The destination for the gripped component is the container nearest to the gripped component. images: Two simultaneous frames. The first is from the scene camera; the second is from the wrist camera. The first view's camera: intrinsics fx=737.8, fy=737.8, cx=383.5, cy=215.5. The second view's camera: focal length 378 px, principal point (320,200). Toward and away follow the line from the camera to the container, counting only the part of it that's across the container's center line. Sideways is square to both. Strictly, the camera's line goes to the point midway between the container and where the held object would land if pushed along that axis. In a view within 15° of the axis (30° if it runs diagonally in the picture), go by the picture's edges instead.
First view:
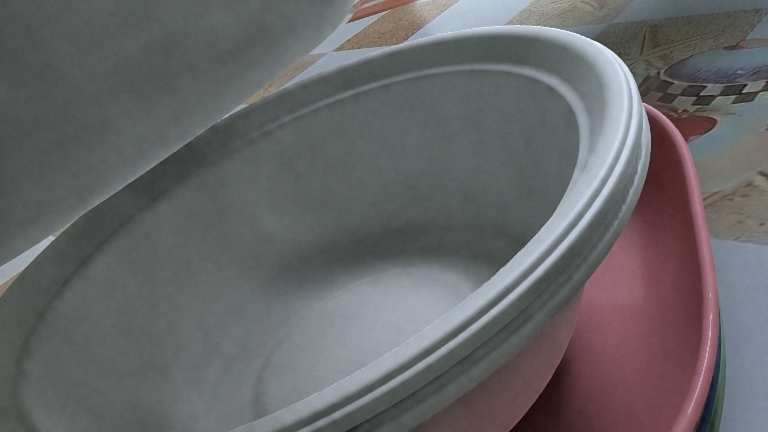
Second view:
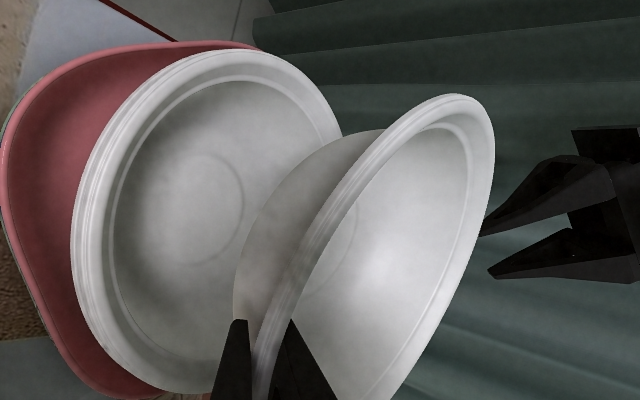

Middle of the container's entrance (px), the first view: (276,190)
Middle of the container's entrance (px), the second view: (263,225)
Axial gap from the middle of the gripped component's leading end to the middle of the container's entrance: 0.0184 m
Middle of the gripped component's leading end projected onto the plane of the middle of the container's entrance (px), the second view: (281,233)

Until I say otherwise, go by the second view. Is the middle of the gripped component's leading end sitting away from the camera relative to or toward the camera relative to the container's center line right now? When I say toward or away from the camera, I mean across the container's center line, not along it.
Away

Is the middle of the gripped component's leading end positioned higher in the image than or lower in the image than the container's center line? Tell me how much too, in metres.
Lower, 0.0016 m
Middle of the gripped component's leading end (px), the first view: (172,145)
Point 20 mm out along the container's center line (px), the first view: (225,101)
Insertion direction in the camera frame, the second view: [-0.80, -0.14, 0.58]

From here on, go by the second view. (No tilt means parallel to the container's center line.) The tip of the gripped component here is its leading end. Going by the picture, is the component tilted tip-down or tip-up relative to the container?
tip-up

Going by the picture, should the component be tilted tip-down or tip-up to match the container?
tip-down
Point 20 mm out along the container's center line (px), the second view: (300,234)
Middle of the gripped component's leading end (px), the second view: (314,242)
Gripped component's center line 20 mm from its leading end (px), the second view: (352,264)
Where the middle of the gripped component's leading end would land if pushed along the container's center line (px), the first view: (223,226)

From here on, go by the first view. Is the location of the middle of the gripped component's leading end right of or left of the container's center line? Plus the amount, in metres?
Left, 0.0122 m

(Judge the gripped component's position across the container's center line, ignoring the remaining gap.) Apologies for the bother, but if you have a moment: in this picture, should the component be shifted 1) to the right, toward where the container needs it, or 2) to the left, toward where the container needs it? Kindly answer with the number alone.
1
